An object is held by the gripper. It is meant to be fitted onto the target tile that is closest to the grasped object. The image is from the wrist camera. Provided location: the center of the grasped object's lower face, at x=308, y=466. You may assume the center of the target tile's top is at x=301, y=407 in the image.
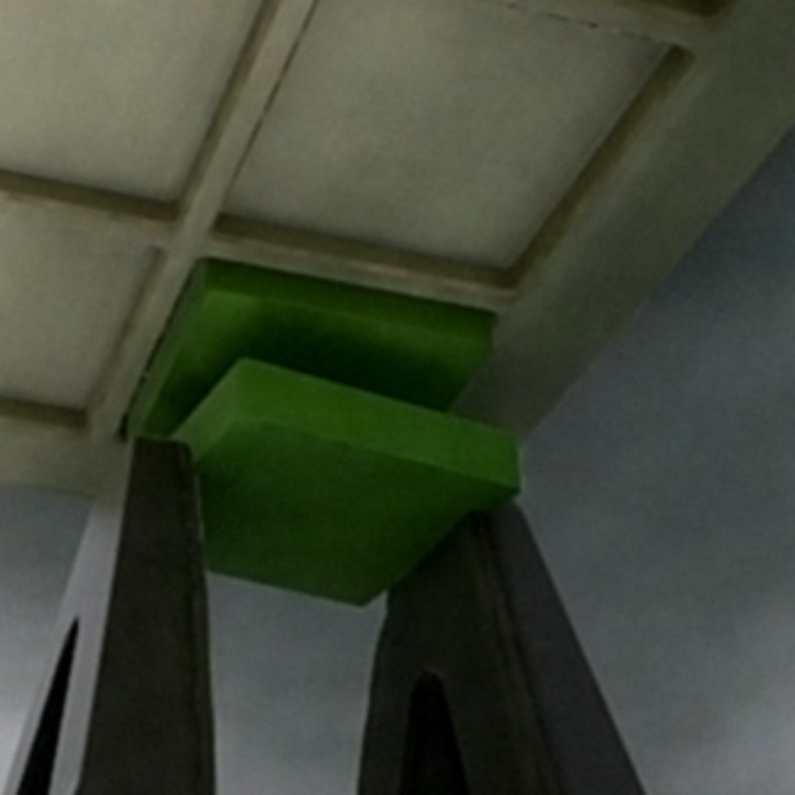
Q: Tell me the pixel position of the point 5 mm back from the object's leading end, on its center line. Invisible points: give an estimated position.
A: x=309, y=518
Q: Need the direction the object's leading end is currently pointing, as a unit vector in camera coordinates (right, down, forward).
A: [0.05, -0.86, 0.50]
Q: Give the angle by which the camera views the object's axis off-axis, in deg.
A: 60°
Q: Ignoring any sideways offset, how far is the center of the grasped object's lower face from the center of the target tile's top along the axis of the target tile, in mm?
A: 6.4 mm
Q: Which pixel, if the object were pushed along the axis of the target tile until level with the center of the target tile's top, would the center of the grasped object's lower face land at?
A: x=304, y=406
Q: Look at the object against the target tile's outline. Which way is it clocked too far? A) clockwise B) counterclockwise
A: A
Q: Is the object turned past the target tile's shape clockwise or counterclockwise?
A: clockwise
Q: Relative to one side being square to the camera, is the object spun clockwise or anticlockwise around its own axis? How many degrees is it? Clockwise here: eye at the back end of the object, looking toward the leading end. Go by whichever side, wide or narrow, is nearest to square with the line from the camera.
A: clockwise, 29°
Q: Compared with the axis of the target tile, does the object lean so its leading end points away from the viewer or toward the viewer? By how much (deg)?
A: toward, 4°
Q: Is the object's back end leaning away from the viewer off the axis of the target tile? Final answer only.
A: yes
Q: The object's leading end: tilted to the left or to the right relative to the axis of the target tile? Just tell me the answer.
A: right
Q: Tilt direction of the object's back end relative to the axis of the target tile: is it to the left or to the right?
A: left
